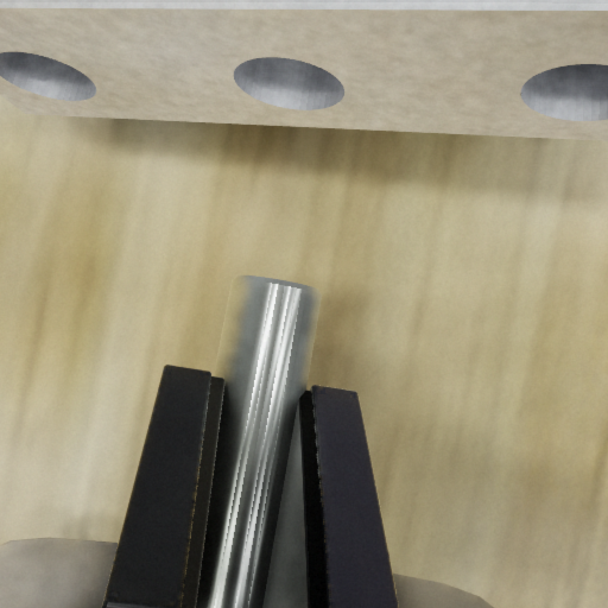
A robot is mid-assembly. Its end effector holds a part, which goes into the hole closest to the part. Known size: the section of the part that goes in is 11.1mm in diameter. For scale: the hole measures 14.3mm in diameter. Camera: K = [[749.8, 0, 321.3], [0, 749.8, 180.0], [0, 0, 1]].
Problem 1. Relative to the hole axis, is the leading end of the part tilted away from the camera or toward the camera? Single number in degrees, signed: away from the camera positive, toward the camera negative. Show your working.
If it were straight, the part would be seen about 79° from end-on
It's seen about 85° from end-on
Its tail end leans 85 - 79 = 6° away from the camera, so its leading end points toward the camera
So: -6
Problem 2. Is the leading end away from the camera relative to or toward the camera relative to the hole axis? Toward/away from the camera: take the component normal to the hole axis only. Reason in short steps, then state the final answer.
Leading end at (277, 282), hole at (288, 85)
Gap along the axis ≈ 24.5 mm
Pushed straight in, it lands at (308, 101)
Its miss has a component of 12.4 px away from the camera
Scale that way ≈ 3.31 px/mm
Offset = 12.4 / 3.31 = 3.7 mm
So: away
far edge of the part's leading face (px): (276, 286)
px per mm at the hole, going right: 7.9
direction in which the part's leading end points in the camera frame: [0.16, -0.96, 0.22]
